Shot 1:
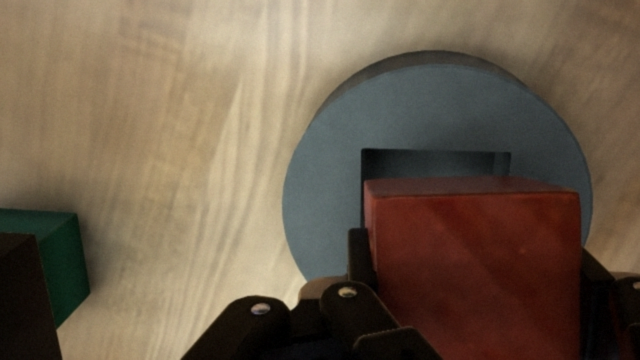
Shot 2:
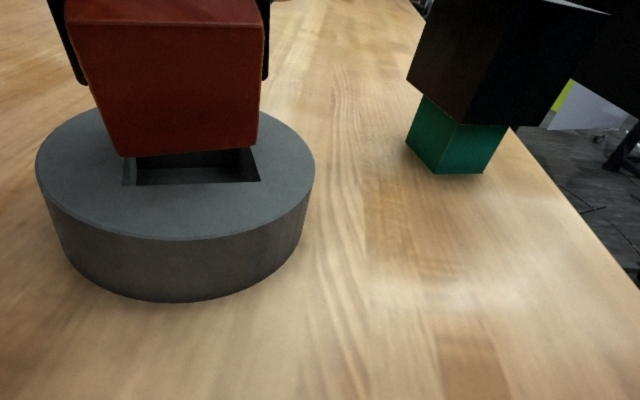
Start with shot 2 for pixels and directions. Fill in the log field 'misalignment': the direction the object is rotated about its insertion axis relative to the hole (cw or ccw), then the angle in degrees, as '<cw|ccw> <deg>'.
ccw 3

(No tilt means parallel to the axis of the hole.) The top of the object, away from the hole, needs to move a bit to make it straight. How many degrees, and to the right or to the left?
4° to the right

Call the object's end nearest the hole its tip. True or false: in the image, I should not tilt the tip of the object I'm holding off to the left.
False

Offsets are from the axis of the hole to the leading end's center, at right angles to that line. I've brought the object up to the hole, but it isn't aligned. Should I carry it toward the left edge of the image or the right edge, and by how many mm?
The right edge, 2.2 mm

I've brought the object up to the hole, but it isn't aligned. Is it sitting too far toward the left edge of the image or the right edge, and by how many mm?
The left edge, 2.2 mm

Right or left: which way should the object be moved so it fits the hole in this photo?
right

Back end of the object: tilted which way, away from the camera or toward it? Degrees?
Toward the camera, 16°

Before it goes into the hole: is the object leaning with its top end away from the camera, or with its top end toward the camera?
toward

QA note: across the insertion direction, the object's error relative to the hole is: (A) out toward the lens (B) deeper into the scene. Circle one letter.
B

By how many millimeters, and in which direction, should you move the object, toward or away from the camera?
4.4 mm toward the camera
